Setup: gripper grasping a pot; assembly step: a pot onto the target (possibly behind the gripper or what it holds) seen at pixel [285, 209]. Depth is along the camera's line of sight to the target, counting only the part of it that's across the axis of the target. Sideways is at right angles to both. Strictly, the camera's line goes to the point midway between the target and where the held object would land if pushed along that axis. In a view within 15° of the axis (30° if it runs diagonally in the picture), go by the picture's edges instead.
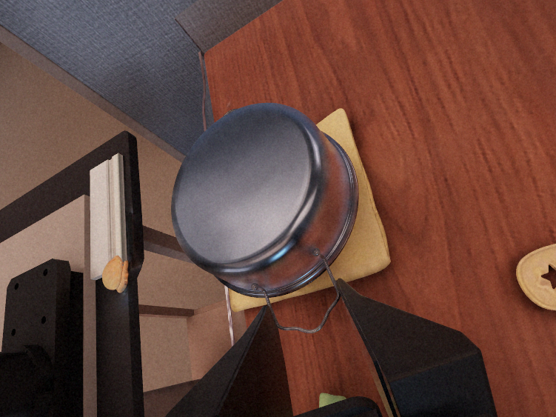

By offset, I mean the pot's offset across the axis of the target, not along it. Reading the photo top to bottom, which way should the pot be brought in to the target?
Toward the top
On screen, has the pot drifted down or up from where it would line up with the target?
Down
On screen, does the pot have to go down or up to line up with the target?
Up
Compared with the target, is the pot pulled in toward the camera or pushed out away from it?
Pulled in
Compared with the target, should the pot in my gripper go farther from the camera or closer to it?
It should go farther from the camera.
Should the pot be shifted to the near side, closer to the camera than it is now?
No
